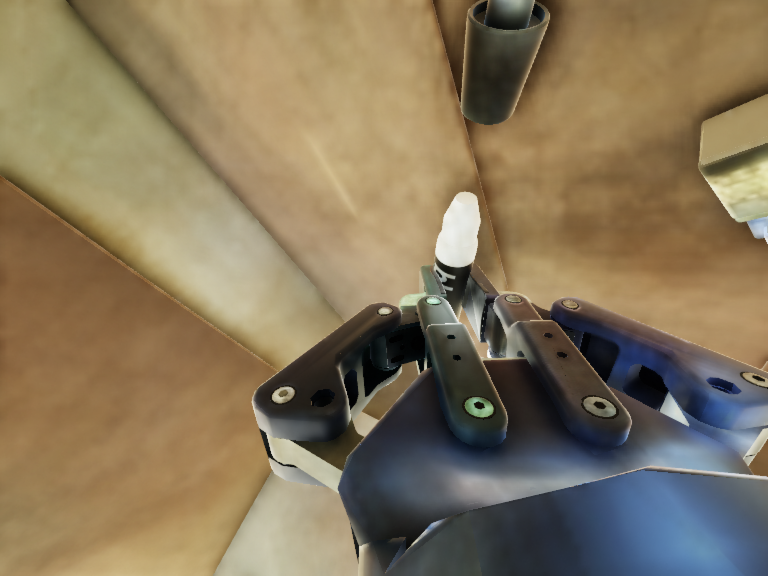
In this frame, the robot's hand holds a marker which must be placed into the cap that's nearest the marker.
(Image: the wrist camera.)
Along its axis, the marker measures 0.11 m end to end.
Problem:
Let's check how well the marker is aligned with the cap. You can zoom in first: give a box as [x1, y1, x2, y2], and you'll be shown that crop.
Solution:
[360, 30, 630, 300]
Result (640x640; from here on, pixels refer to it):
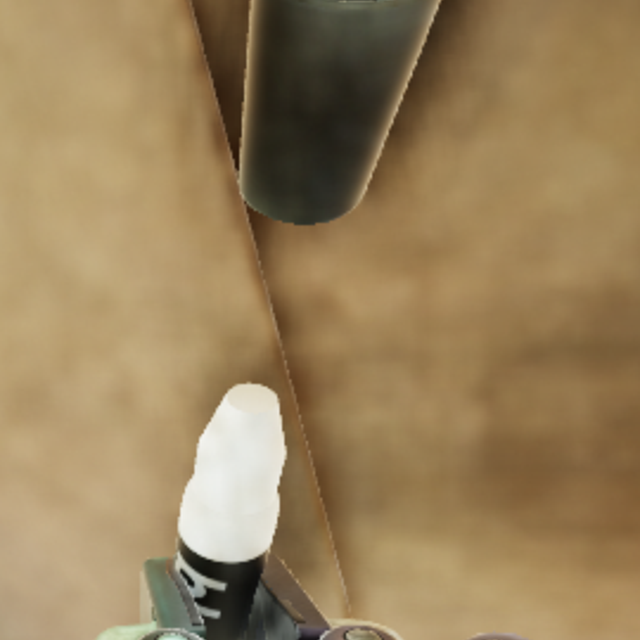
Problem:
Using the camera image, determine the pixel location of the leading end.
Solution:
[252, 398]
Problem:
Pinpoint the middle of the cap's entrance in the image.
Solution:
[300, 185]
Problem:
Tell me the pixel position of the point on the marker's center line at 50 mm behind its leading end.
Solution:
[210, 604]
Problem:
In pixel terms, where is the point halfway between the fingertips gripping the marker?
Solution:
[208, 597]
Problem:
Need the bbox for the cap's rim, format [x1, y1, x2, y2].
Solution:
[241, 152, 360, 222]
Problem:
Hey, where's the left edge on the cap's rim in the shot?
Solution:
[241, 178]
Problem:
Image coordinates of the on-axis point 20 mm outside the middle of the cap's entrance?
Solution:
[270, 317]
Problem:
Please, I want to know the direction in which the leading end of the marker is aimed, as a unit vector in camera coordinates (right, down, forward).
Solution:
[-0.01, -0.64, -0.77]
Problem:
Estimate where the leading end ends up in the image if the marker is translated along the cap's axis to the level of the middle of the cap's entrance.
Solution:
[297, 199]
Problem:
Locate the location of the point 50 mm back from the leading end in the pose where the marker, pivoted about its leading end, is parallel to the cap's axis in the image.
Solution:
[212, 572]
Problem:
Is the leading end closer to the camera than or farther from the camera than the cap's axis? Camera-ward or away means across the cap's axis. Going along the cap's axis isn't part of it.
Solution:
closer
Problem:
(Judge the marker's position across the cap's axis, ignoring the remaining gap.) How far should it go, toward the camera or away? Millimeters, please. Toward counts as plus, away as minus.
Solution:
-2.9 mm
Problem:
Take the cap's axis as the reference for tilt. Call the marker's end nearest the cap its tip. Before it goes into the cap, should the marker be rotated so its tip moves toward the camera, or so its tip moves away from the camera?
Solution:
It should be rotated so its tip moves toward the camera.
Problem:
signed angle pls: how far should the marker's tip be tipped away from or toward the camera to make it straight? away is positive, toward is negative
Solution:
-10°
